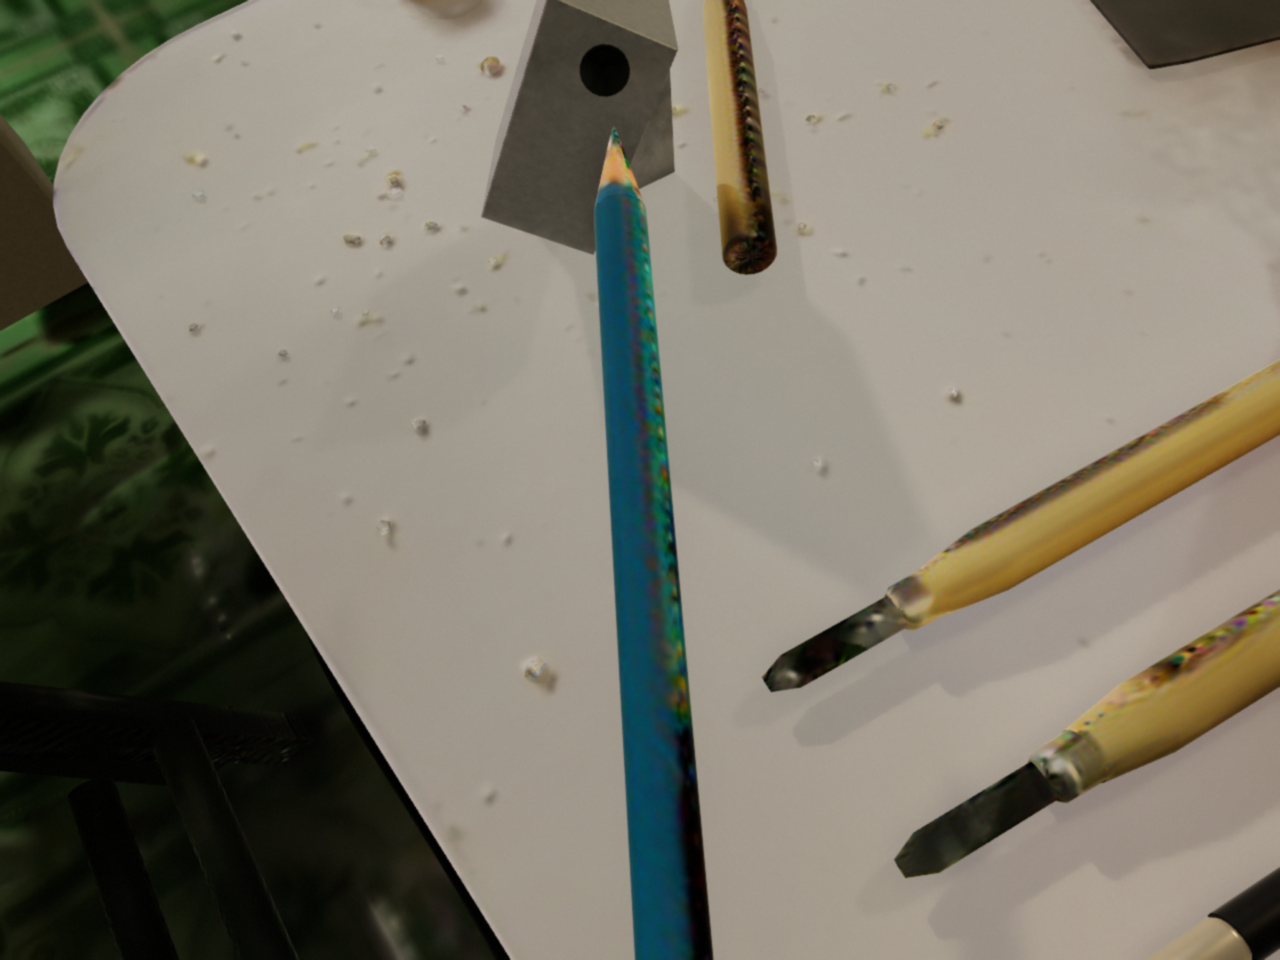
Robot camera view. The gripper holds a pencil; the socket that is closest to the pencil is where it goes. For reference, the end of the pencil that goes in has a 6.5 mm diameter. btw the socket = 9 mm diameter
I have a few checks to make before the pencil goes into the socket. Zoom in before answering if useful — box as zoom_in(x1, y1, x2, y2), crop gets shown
zoom_in(380, 0, 760, 380)
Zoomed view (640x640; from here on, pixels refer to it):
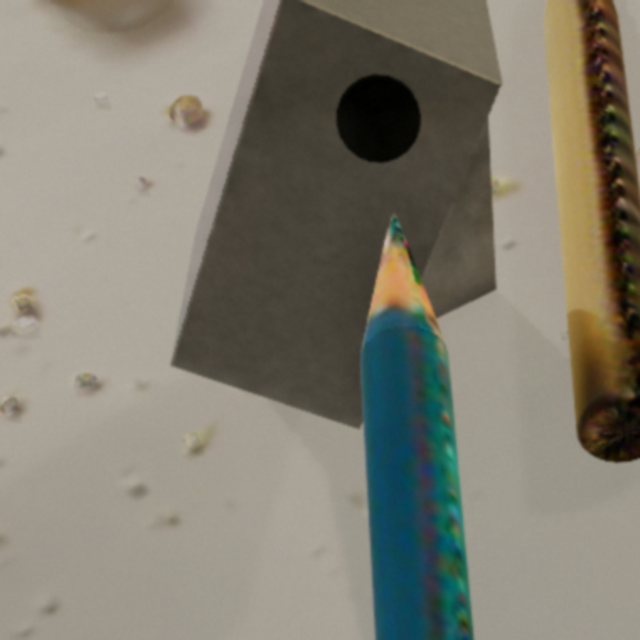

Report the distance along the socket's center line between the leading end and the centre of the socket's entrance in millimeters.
31.2 mm

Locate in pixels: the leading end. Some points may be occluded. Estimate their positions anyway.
(393, 213)

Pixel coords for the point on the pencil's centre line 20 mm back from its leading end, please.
(406, 384)

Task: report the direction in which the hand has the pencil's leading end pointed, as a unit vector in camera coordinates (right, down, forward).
[-0.07, -0.90, 0.43]

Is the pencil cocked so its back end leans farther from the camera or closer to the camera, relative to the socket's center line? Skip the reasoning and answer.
farther

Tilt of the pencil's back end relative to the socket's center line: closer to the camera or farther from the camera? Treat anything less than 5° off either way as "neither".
farther

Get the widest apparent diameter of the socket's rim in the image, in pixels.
88

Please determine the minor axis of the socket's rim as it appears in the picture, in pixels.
84

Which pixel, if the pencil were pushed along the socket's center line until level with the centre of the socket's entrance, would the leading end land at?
(389, 90)

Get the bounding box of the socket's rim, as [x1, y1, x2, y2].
[336, 74, 420, 162]

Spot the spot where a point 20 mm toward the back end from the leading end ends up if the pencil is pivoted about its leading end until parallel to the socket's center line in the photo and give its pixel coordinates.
(397, 316)

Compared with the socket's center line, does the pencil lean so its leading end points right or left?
left

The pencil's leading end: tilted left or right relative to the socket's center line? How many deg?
2° left

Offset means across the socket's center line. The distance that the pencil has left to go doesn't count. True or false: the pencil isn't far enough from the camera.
True

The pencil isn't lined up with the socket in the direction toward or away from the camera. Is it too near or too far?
Too near
